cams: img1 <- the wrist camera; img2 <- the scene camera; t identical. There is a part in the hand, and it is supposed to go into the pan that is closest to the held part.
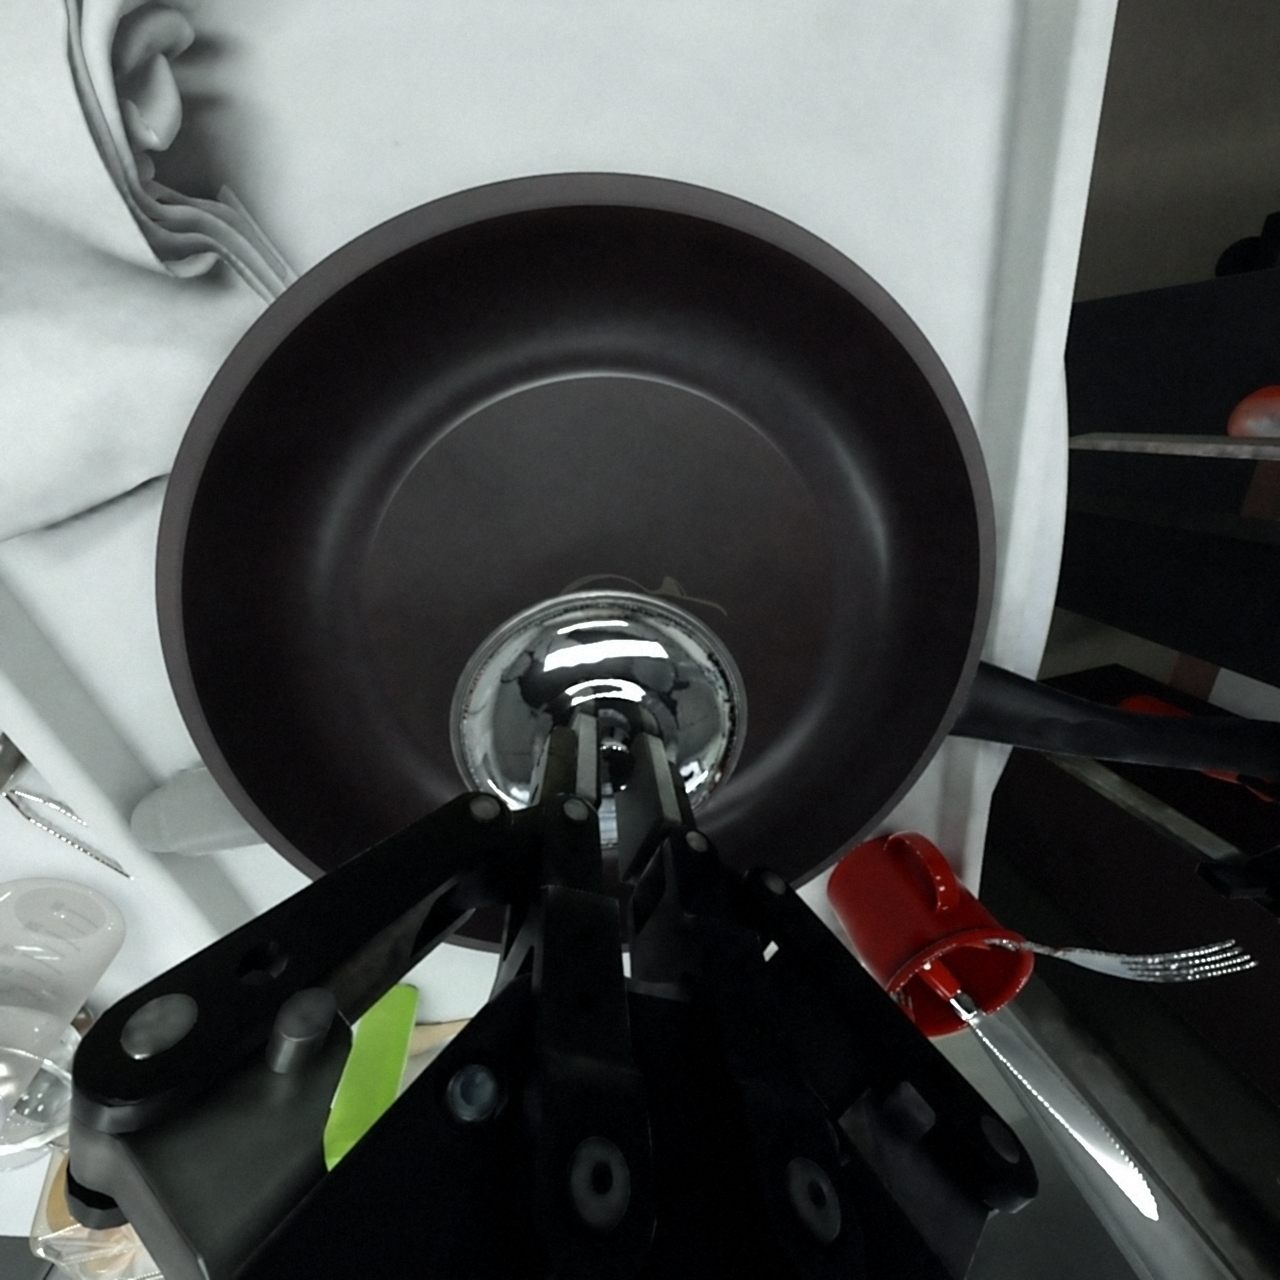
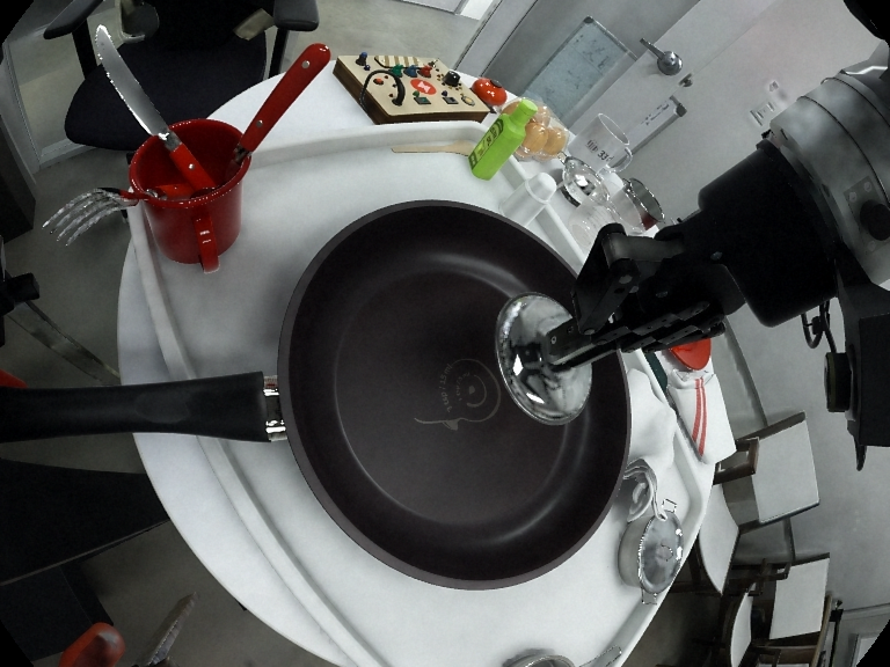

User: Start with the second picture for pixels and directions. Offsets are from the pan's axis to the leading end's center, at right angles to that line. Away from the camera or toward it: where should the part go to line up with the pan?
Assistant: Toward it

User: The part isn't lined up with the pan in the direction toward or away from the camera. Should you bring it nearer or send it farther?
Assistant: Nearer

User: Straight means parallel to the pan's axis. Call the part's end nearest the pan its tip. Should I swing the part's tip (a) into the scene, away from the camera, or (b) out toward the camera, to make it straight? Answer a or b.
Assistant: a

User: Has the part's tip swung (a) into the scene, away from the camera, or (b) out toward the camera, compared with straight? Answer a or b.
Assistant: b

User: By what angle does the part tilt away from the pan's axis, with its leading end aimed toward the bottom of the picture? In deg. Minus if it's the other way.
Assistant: -4

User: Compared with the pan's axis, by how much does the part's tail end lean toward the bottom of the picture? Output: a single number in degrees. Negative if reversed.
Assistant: 4
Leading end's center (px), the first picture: [603, 730]
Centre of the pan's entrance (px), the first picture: [630, 684]
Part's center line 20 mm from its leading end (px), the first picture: [607, 765]
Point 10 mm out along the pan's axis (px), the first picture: [634, 697]
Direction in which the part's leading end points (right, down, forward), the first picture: [-0.12, -0.33, 0.93]
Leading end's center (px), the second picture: [547, 356]
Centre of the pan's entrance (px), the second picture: [502, 372]
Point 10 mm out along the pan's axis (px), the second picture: [510, 368]
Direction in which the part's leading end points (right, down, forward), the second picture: [-0.50, 0.31, 0.81]
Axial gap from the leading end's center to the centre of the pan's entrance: 34.8 mm
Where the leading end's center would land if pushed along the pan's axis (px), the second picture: [517, 371]
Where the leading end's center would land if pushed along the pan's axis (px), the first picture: [595, 680]
